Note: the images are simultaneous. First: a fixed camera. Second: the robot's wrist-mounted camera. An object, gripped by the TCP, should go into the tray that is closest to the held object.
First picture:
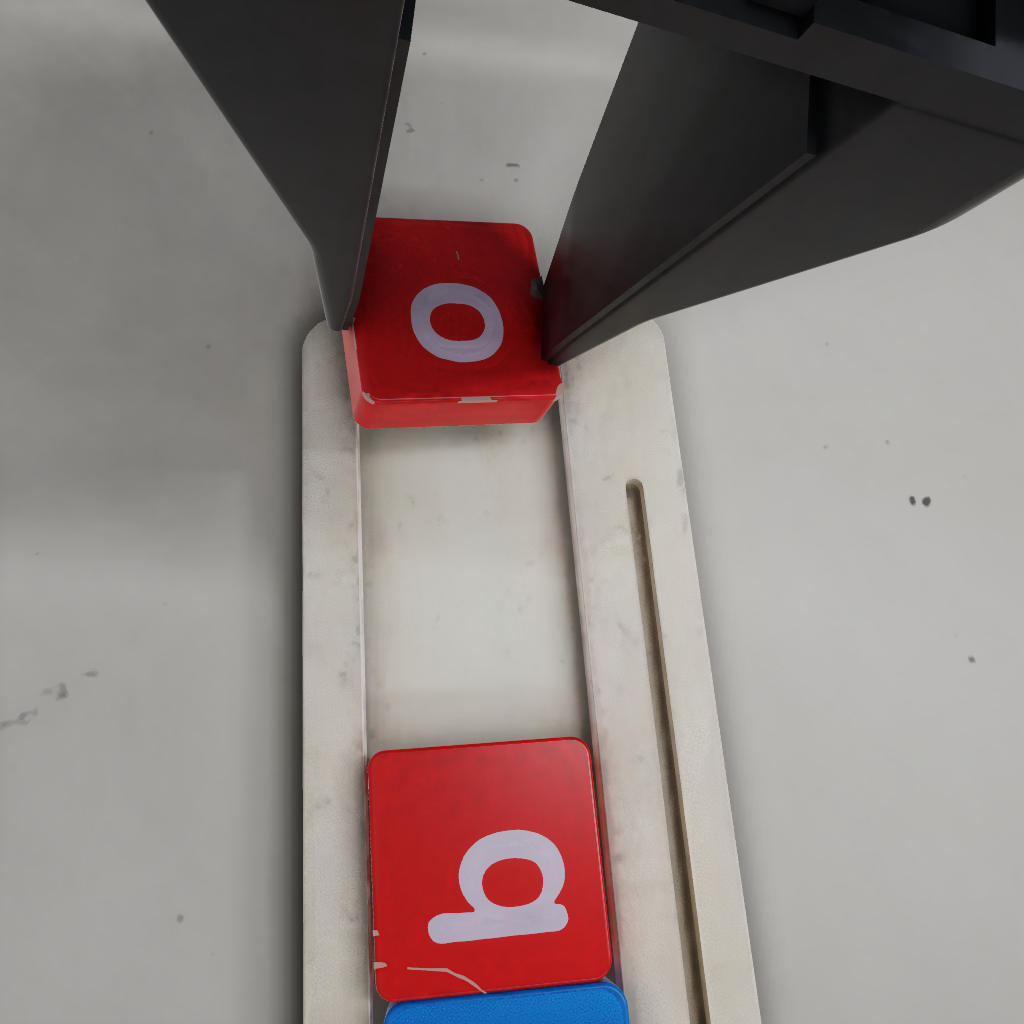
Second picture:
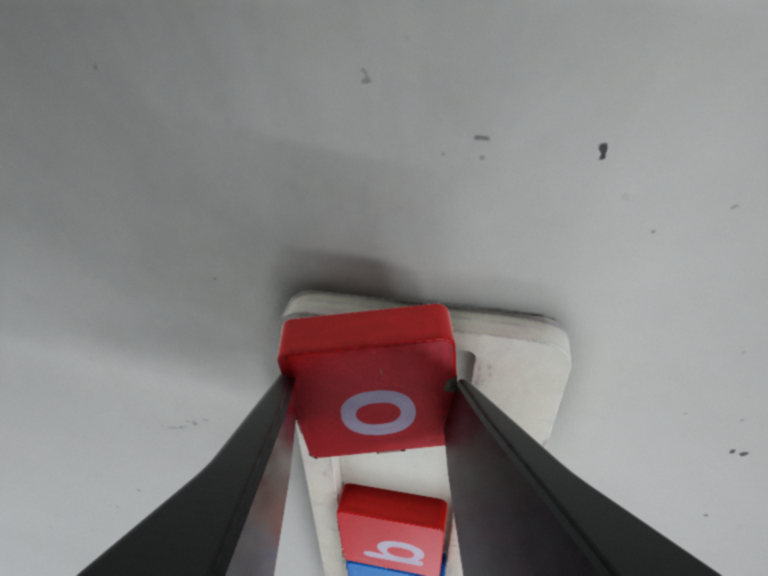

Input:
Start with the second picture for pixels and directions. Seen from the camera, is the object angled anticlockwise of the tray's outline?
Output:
Yes
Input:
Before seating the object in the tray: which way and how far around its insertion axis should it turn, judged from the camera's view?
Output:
clockwise 5.7°
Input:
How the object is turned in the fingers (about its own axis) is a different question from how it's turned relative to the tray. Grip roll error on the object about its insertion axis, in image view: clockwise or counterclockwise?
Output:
counterclockwise
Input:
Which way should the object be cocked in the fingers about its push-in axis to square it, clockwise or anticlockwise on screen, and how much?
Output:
clockwise, 12.3°
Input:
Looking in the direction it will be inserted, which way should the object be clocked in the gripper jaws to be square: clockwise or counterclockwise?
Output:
Clockwise
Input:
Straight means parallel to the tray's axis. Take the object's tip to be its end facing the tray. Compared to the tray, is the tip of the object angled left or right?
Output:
Left.
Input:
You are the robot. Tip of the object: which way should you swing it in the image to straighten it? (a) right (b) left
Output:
a
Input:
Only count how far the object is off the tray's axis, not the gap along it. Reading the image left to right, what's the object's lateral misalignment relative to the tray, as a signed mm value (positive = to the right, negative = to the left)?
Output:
-8.1 mm
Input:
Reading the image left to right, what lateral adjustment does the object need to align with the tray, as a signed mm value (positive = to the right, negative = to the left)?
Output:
+8.1 mm
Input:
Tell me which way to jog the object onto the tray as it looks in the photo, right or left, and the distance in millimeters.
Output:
Right, 8.1 millimeters
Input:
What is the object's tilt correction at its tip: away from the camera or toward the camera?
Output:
The tip needs 2.5° toward the camera.
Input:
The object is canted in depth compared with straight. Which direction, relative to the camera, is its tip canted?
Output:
Away from the camera
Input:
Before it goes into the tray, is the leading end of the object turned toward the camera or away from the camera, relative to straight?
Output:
away
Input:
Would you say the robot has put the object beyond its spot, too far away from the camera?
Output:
No
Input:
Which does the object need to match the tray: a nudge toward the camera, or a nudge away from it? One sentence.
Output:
It needs a nudge away from the camera.
